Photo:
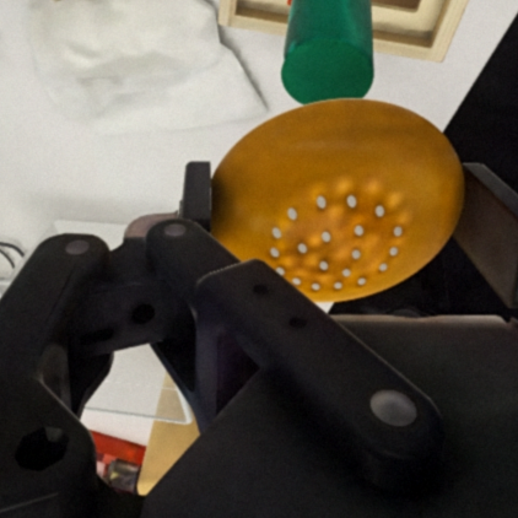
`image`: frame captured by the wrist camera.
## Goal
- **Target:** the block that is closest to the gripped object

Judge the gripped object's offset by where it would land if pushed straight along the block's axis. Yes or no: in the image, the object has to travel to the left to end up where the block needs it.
Yes
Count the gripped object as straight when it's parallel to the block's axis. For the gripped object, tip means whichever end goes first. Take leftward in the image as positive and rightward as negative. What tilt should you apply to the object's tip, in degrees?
-14.3°
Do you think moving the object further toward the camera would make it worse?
No
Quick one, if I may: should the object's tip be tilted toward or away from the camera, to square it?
Toward
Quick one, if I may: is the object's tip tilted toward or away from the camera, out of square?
Away
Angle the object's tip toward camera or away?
toward
